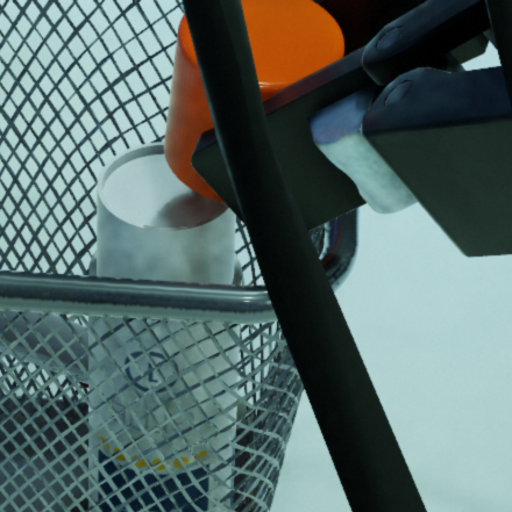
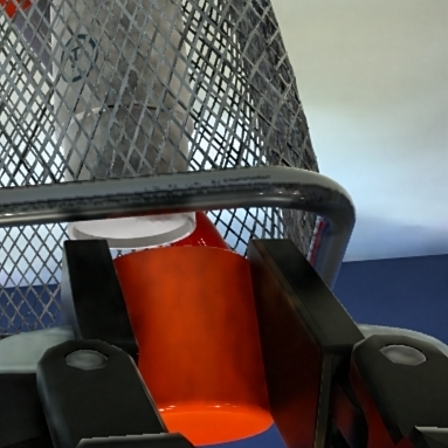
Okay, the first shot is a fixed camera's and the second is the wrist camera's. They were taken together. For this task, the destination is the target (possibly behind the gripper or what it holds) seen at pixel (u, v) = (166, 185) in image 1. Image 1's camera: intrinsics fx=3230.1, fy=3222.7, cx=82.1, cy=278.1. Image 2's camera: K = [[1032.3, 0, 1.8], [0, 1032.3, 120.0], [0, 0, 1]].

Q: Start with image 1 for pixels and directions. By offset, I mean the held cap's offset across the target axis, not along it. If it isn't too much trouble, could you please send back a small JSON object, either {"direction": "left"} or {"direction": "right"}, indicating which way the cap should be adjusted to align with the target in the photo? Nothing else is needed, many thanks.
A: {"direction": "left"}
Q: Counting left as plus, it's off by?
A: -13.0 mm
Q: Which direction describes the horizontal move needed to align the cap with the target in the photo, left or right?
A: Left
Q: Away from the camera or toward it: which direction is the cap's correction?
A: Away from the camera.
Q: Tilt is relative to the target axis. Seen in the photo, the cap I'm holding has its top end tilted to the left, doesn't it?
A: No
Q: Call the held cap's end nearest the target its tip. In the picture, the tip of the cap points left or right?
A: left
